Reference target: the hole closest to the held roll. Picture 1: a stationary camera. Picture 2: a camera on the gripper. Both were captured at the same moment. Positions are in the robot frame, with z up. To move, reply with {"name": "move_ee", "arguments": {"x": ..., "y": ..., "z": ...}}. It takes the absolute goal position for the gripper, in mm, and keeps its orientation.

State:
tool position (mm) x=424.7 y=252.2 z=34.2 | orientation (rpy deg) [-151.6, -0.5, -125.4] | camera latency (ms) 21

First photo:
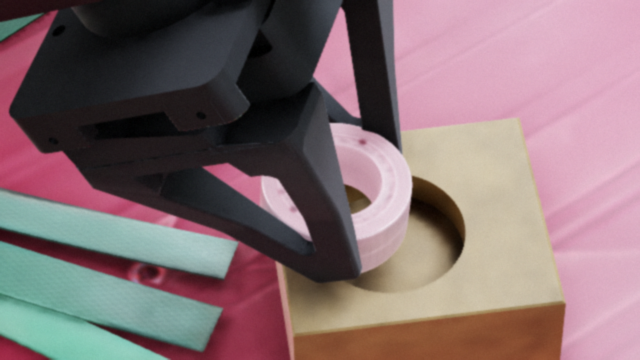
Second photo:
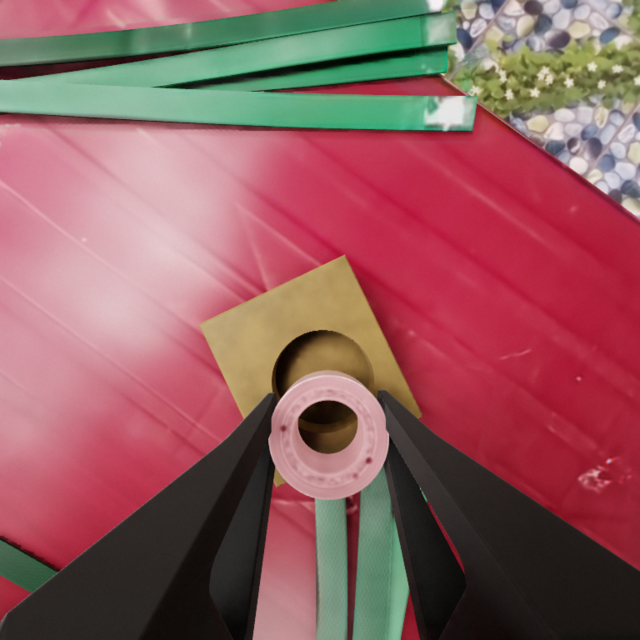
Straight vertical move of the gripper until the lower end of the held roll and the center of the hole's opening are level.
{"name": "move_ee", "arguments": {"x": 424.7, "y": 252.2, "z": 31.3}}
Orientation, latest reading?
[-151.6, -0.5, -125.4]
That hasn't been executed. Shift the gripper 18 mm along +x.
{"name": "move_ee", "arguments": {"x": 442.7, "y": 252.2, "z": 34.2}}
